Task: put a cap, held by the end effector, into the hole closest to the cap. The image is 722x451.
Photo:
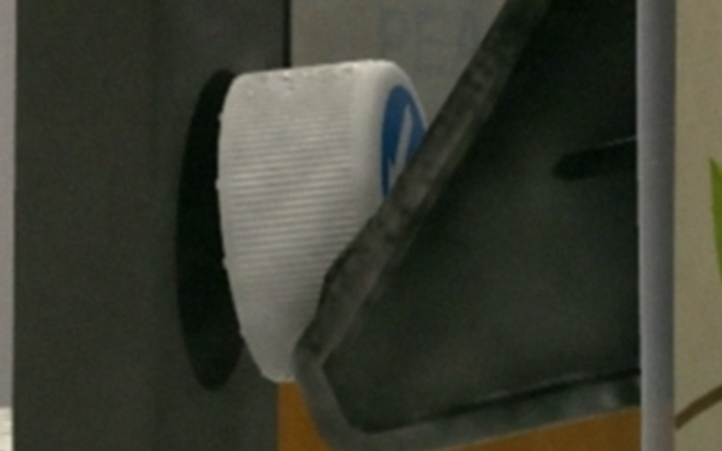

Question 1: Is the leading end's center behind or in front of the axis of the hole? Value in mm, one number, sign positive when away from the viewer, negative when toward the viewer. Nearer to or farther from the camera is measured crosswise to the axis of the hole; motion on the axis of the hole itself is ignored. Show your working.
Leading end at (258, 228), hole at (218, 229)
Gap along the axis ≈ 4.0 mm
Pushed straight in, it lands at (218, 226)
Its miss has a component of 0.9 px toward the viewer
Scale that way ≈ 2.65 px/mm
Offset = 0.9 / 2.65 = 0.3 mm
=> -0.3
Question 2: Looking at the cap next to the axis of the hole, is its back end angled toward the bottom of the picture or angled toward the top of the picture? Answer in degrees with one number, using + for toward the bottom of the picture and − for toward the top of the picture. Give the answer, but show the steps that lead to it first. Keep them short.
Leading end at (258, 228)
10 mm back along its center line: (357, 217)
If it were straight, that would be at (357, 232)
The difference has a component of 14.8 px toward the top of the picture
At about 10.34 px/mm, that's 14.8 / 10.34 = 1.4 mm
Its back end leans asin(1.4 / 10) = 8° that way, so its leading end points toward the bottom of the picture
=> -8
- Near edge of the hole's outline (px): (176, 228)
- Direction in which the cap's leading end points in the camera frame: [-0.95, 0.11, 0.28]
